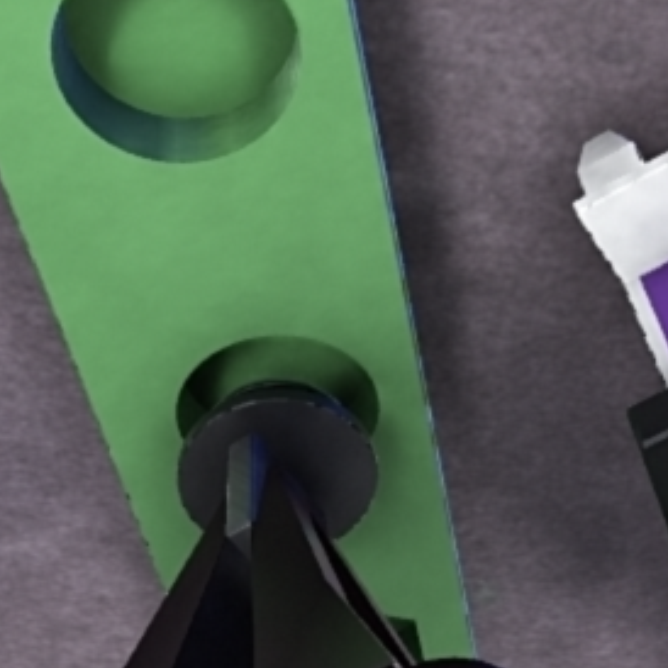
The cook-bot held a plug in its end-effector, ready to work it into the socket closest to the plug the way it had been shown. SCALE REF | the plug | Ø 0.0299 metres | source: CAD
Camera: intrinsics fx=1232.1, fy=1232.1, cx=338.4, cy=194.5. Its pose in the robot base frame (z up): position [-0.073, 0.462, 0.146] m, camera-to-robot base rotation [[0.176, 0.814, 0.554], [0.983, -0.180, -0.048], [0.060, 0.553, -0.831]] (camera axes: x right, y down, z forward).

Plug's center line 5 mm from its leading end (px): [277, 451]
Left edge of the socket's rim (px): [176, 417]
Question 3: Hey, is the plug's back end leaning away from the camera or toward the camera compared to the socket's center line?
Toward
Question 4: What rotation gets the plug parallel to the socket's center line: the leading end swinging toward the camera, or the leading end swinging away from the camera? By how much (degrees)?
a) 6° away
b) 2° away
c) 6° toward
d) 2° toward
c
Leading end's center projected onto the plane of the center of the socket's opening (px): [277, 425]
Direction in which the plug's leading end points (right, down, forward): [-0.05, -0.46, 0.89]
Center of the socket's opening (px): [278, 413]
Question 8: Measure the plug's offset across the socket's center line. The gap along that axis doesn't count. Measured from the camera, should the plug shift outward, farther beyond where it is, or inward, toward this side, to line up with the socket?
Inward
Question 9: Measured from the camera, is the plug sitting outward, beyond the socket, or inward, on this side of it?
Outward
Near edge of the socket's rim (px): [276, 335]
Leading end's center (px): [277, 430]
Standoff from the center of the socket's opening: 1.2 mm
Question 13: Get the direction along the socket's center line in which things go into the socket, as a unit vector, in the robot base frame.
[0.00, 0.00, -1.00]
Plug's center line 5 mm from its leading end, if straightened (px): [277, 454]
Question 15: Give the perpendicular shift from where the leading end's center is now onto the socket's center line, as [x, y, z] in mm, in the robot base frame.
[-2.5, 0.7, 0.0]
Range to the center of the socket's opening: 19.7 cm
